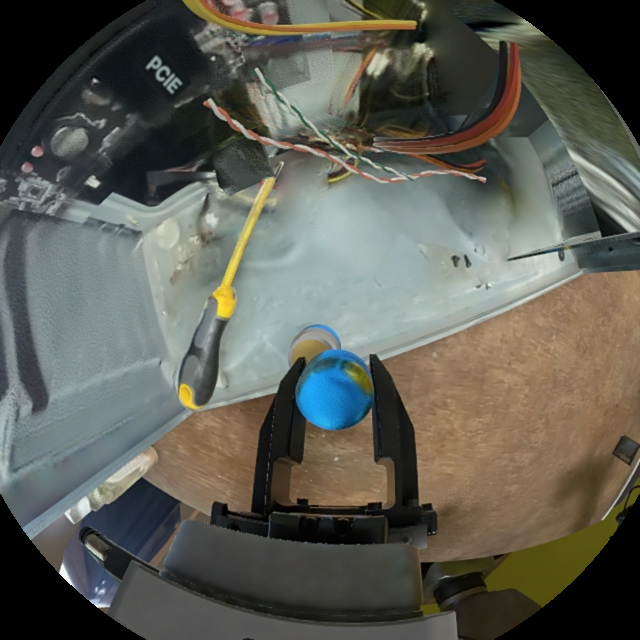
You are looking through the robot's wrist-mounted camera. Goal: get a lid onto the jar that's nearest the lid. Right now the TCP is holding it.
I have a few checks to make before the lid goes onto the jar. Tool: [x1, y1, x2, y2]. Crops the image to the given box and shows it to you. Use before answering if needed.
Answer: [220, 310, 400, 490]
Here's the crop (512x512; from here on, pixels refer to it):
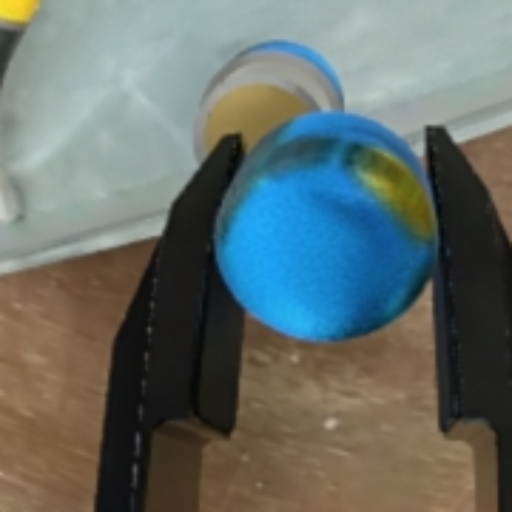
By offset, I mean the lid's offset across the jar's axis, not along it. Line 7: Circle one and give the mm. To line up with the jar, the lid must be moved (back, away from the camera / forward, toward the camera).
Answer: Forward, toward the camera, 2.1 mm
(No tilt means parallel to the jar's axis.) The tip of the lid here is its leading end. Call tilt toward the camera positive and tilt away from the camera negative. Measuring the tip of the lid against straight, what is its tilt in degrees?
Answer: +4°
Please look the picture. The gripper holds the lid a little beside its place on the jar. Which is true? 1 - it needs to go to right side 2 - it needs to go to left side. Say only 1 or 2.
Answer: 2
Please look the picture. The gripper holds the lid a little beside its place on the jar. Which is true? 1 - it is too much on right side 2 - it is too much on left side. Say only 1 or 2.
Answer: 1
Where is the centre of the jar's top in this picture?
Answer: (260, 141)
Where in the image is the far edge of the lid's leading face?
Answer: (306, 286)
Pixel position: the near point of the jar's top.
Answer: (278, 75)
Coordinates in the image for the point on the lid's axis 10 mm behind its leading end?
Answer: (328, 229)
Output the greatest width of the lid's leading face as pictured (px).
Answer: 196
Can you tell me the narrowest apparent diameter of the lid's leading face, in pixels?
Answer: 178
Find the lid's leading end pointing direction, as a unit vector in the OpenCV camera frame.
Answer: [0.12, -0.15, 0.98]
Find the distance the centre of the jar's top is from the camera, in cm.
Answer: 13.9 cm
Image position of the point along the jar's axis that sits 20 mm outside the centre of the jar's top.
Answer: (245, 170)
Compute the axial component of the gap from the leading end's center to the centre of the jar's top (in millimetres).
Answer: 18.8
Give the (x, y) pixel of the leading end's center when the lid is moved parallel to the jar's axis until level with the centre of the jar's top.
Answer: (334, 172)
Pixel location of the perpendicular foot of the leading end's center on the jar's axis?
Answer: (246, 168)
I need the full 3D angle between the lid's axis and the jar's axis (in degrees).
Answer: 4
